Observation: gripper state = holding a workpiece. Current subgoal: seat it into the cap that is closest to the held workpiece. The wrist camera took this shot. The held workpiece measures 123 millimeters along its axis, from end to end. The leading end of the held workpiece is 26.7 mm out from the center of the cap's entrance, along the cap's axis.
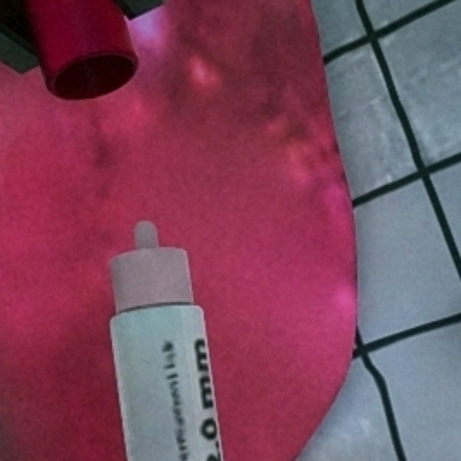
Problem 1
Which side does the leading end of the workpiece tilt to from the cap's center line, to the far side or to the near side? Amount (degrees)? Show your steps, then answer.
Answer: If it were straight, the workpiece would be seen about 76° from end-on
It's seen about 74° from end-on
Its tail end leans 76 - 74 = 2° to the near side, so its leading end points to the far side
Final answer: 2 deg to the far side
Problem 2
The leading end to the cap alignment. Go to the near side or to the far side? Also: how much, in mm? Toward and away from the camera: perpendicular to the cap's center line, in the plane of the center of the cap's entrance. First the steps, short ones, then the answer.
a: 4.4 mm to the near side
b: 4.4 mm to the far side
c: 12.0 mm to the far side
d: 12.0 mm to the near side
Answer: Leading end at (143, 220), cap at (94, 77)
Gap along the axis ≈ 26.7 mm
Pushed straight in, it lands at (92, 64)
Its miss has a component of 12.9 px to the near side
Scale that way ≈ 2.9 px/mm
Offset = 12.9 / 2.9 = 4.4 mm
Final answer: b
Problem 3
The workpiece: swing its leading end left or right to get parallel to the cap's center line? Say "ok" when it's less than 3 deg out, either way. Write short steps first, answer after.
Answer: Leading end at (143, 220)
30 mm back along its center line: (168, 404)
If it were straight, that would be at (201, 396)
The difference has a component of 33.6 px left
At about 6.22 px/mm, that's 33.6 / 6.22 = 5.4 mm
Its tail end leans asin(5.4 / 30) = 10° that way, so its leading end points right
Final answer: Left
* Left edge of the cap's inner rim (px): (54, 89)
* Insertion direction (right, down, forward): [-0.31, -0.95, 0.01]
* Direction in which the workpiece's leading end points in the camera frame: [-0.14, -0.99, 0.04]
